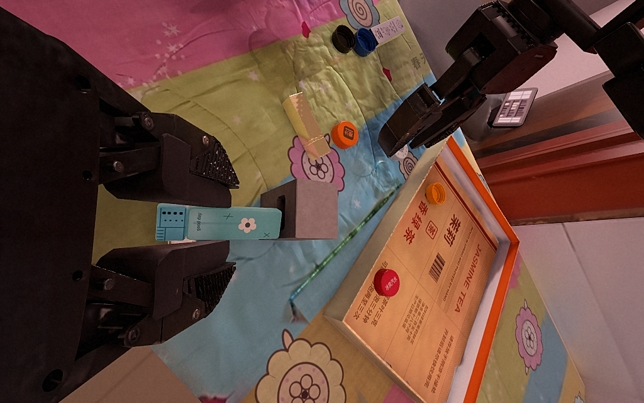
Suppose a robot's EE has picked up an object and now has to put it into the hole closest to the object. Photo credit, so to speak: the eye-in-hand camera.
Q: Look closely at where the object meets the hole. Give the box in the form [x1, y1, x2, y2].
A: [170, 130, 350, 310]
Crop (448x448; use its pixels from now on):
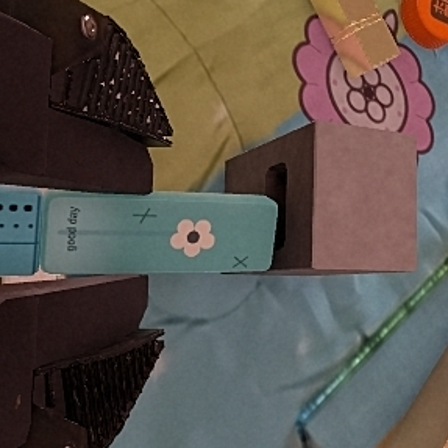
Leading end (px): (270, 233)
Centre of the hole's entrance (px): (274, 207)
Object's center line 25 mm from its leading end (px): (191, 232)
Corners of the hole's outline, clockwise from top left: (265, 168), (287, 160), (284, 249), (263, 252)
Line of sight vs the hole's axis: 66.1°
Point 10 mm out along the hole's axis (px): (245, 204)
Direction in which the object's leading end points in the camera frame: [0.86, 0.05, 0.51]
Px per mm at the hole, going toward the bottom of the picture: 3.2
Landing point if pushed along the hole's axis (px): (275, 233)
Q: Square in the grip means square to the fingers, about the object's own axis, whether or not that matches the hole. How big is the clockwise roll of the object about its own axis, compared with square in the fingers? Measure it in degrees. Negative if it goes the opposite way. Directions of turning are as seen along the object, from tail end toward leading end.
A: 14.6
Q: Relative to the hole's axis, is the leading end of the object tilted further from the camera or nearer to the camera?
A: Nearer
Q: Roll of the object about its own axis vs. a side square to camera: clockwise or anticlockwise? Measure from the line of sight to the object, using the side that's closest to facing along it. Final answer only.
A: Clockwise
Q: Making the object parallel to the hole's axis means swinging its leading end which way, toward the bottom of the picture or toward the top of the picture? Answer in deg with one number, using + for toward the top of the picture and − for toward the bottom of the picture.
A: -2.3
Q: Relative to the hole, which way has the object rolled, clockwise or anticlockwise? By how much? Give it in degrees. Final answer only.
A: 18.9° clockwise
